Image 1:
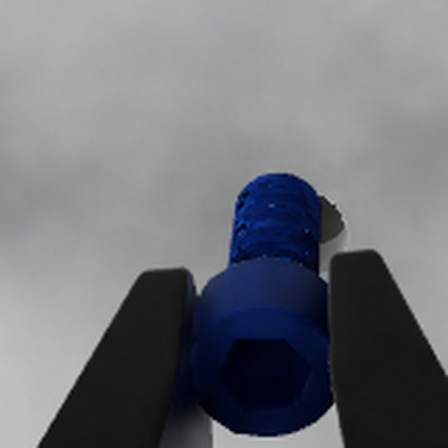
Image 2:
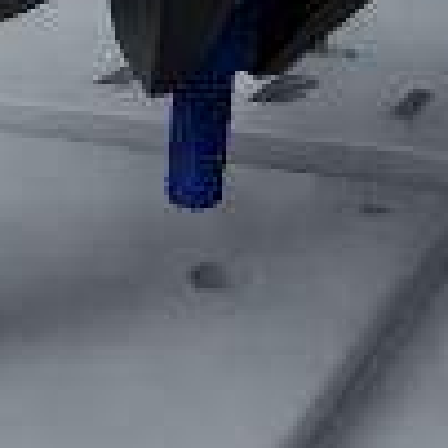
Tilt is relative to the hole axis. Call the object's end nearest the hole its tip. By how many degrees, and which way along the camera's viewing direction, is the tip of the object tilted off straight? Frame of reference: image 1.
8° toward the camera
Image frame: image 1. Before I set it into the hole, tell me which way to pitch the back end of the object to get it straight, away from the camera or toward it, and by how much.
Toward the camera by 8°
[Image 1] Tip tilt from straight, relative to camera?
8° toward the camera.
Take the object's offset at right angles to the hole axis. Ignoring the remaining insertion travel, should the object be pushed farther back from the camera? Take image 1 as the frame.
Yes.
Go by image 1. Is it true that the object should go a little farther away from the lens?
Yes
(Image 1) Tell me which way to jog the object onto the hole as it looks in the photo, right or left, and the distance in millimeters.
Right, 2.9 millimeters
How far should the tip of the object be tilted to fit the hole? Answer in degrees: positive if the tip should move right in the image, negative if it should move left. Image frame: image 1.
+6°
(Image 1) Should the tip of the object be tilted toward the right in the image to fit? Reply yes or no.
yes
